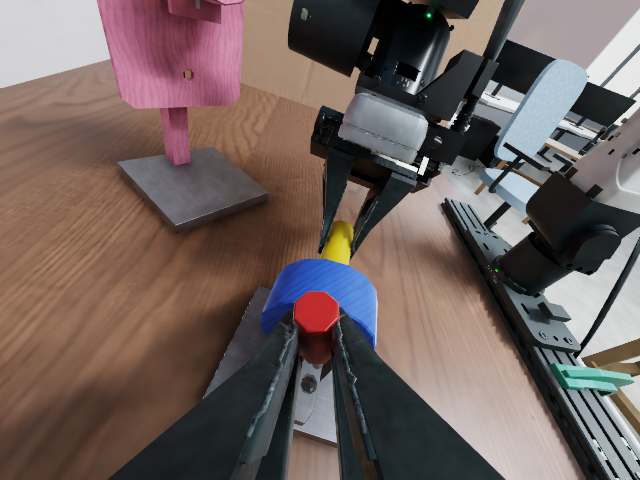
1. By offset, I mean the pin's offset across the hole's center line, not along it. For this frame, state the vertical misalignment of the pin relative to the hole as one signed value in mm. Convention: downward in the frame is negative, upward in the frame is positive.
+5 mm
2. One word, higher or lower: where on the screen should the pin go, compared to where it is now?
lower
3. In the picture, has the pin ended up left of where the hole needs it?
No
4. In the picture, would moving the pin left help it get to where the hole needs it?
Yes
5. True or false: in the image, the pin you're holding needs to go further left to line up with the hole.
True
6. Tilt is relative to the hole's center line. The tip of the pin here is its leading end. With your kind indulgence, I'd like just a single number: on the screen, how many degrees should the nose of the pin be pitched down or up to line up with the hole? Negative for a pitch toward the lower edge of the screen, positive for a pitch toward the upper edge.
-2°
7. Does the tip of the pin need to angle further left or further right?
Further left
